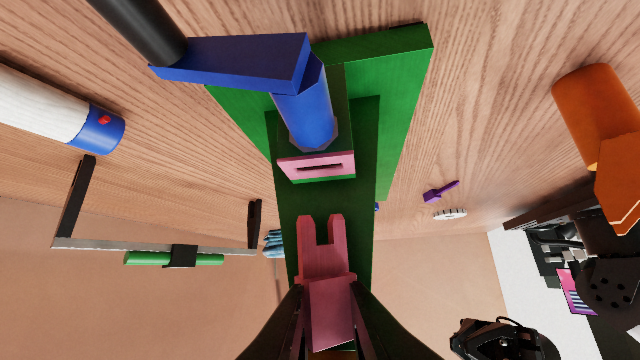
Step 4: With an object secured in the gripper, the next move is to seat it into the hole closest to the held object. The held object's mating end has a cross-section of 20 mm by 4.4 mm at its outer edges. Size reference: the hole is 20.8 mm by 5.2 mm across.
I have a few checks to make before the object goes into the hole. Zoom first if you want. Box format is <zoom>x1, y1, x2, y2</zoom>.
<zoom>200, 40, 520, 360</zoom>
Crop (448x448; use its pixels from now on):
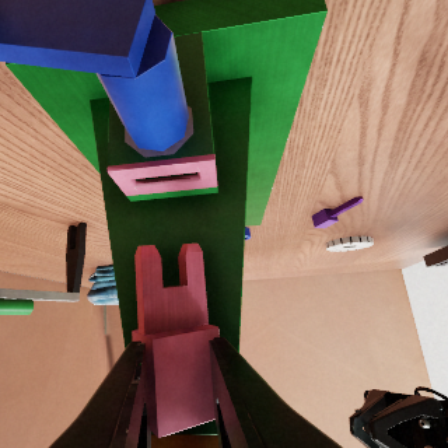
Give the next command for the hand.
Swing the object's back end 10° closer to the camera, pivoting on its leading end. Roll it 36° counterclockwise, as seen from its back end. Shift the object 2 mm farther from the camera. Then slide it straight in.
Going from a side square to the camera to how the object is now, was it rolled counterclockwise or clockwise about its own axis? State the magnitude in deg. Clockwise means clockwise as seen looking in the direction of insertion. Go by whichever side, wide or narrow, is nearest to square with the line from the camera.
clockwise, 28°
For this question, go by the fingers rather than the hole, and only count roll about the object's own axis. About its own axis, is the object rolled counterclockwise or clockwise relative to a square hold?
clockwise
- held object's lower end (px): (169,244)
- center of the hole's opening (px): (165,180)
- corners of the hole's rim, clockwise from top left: (131,180), (198,172), (199,180), (135,186)
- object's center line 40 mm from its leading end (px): (179,395)
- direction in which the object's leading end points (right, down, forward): [-0.07, -0.98, 0.19]
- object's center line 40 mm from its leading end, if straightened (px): (175,404)
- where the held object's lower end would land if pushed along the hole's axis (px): (166,177)
